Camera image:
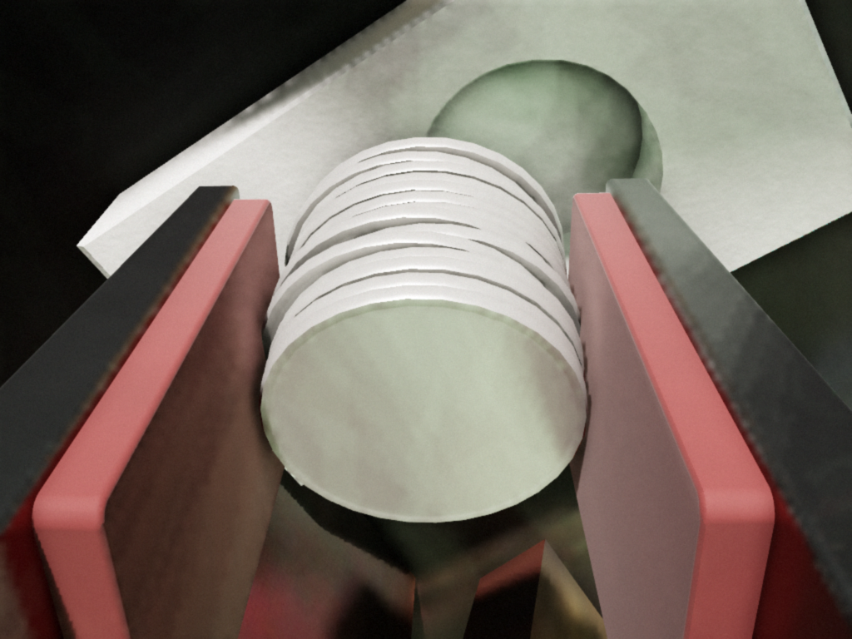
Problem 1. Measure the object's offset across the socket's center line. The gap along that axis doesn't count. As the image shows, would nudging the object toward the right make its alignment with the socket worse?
No
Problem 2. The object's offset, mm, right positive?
-12 mm
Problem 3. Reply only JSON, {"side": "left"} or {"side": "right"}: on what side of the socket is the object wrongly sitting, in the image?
{"side": "left"}
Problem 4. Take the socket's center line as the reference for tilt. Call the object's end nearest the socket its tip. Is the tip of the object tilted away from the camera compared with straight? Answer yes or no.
no
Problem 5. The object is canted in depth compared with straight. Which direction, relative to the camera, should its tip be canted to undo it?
Away from the camera
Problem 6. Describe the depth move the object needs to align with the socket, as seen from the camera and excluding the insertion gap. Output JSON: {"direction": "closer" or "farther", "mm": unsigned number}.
{"direction": "farther", "mm": 2}
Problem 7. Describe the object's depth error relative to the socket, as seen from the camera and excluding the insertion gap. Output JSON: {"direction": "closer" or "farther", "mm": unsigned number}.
{"direction": "closer", "mm": 2}
